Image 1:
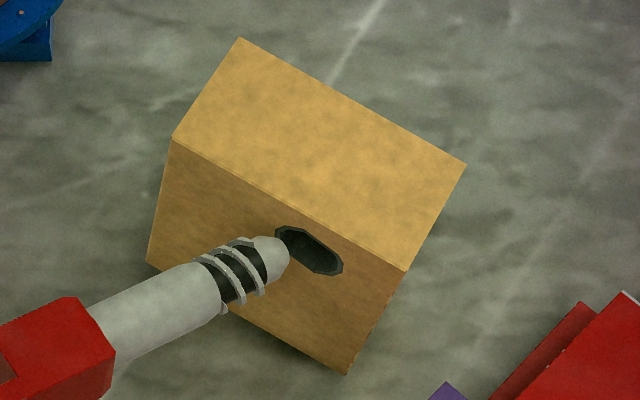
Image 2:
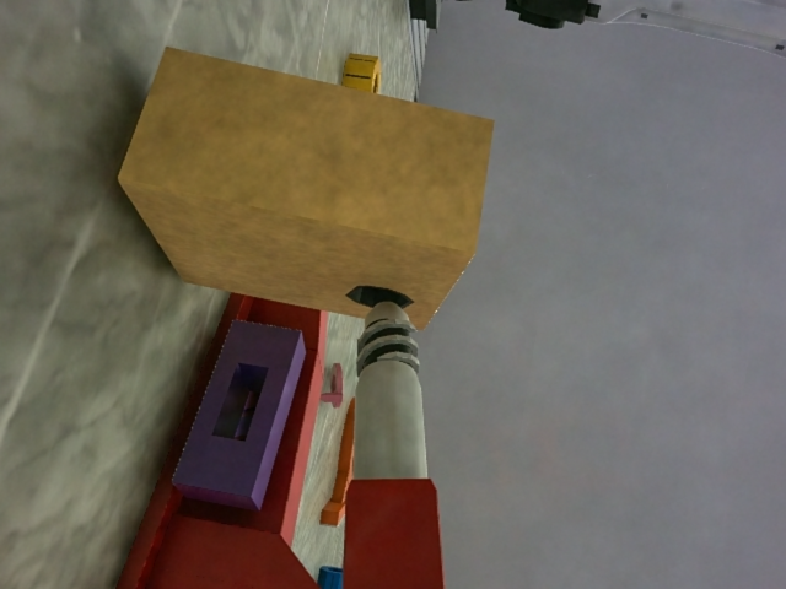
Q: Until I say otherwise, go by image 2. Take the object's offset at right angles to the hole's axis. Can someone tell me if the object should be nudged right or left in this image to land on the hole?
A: It should be nudged left.

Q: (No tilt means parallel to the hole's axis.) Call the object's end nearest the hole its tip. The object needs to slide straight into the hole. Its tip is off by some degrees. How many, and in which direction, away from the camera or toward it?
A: 28 degrees, away from the camera.

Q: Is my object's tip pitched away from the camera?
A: Yes.

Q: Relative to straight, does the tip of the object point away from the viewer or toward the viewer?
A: away

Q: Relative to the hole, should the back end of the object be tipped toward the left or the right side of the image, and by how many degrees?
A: Toward the left side, 8 degrees

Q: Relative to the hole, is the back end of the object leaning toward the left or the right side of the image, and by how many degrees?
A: Toward the right side, 8 degrees

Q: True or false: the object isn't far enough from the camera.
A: True

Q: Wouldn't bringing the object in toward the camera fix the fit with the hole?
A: No

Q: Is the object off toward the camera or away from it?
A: toward
